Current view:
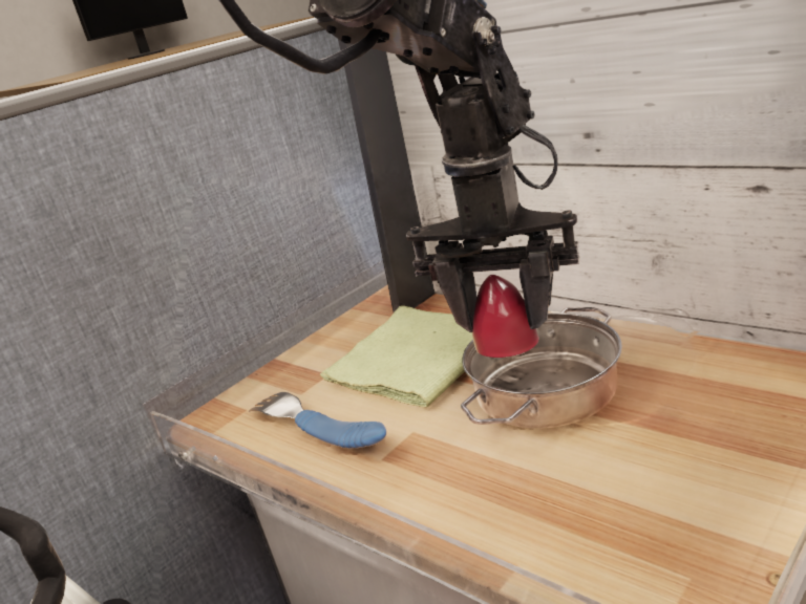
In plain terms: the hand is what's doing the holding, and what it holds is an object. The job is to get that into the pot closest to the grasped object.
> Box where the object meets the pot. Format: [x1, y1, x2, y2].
[290, 110, 700, 520]
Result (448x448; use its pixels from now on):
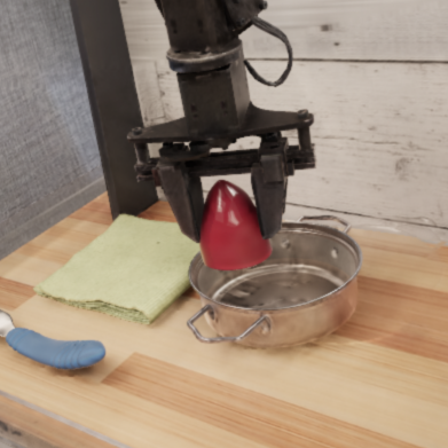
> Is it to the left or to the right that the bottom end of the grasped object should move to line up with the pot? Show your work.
Leading end at [237, 255], pot at [272, 262]
Gap along the axis ≈ 2.4 mm
Pushed straight in, it lands at [237, 258]
Its miss has a component of 33.7 px to the left
Scale that way ≈ 1.76 px/mm
Offset = 33.7 / 1.76 = 19.1 mm
Answer: Right
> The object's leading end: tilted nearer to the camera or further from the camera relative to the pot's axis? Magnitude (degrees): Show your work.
Leading end at [237, 255]
30 mm back along its center line: [229, 207]
If it were straight, that would be at [229, 208]
The difference has a component of 1.6 px further from the camera
At about 0.76 px/mm, that's 1.6 / 0.76 = 2.1 mm
Its top leans asin(2.1 / 30) = 4° that way, so its leading end points nearer to the camera
Answer: Nearer, 4 degrees
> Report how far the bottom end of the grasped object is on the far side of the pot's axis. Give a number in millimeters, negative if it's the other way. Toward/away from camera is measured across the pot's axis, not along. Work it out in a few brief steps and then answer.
Leading end at [237, 255], pot at [272, 262]
Gap along the axis ≈ 2.4 mm
Pushed straight in, it lands at [237, 258]
Its miss has a component of 8.4 px further from the camera
Scale that way ≈ 0.86 px/mm
Offset = 8.4 / 0.86 = 9.8 mm
Answer: +9.8
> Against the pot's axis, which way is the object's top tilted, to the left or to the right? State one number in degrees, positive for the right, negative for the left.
+1
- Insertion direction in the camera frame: [0.20, 0.89, 0.41]
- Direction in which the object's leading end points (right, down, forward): [0.19, 0.92, 0.34]
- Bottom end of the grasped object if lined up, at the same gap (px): [271, 258]
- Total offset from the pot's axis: 21.5 mm
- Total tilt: 4 degrees
